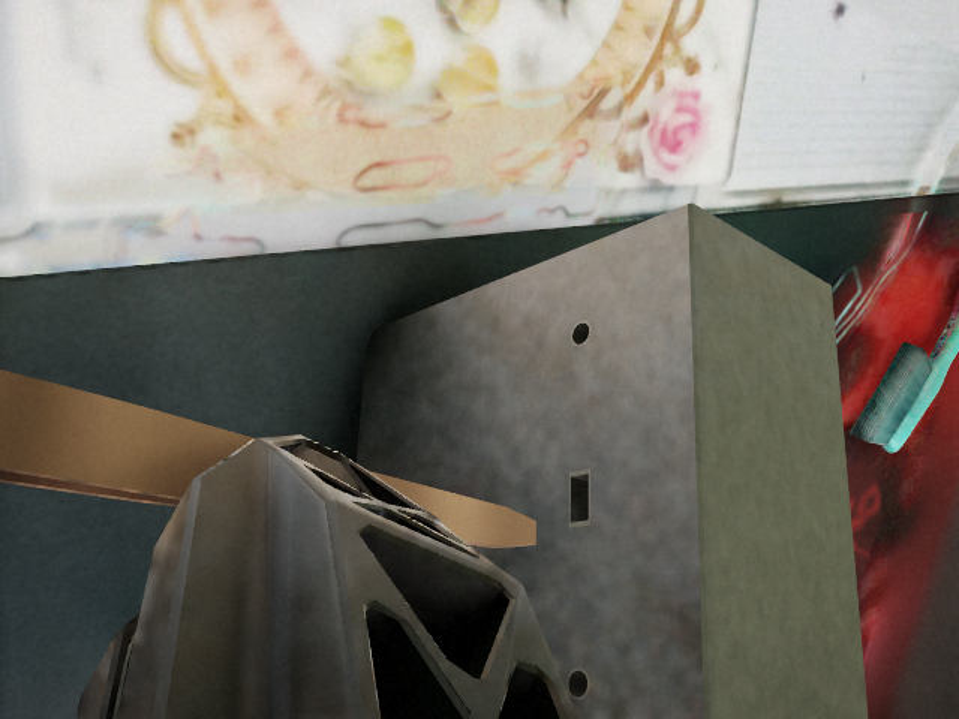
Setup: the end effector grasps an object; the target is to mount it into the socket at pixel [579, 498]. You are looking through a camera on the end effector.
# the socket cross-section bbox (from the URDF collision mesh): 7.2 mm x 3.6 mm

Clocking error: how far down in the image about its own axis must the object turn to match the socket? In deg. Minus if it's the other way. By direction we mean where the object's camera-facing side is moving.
1.7
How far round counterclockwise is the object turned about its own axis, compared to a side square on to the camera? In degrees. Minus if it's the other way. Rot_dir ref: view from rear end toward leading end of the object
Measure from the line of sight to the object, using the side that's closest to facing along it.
14.9
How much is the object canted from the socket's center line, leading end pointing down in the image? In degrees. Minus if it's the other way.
-0.4
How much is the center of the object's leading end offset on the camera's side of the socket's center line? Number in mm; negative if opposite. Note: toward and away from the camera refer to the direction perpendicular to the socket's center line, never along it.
6.9
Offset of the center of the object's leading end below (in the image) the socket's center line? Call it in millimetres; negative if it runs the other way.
6.5
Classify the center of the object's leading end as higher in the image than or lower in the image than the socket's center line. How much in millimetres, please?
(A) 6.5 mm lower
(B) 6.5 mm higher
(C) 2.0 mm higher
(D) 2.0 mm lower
A
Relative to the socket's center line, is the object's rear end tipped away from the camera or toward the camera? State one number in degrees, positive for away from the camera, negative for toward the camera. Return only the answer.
0.9
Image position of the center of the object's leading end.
x=529, y=533
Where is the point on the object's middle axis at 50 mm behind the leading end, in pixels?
x=191, y=466
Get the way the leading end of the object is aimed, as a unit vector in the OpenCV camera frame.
[0.75, 0.25, 0.62]
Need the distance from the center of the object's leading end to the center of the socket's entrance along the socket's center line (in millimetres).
15.6 mm
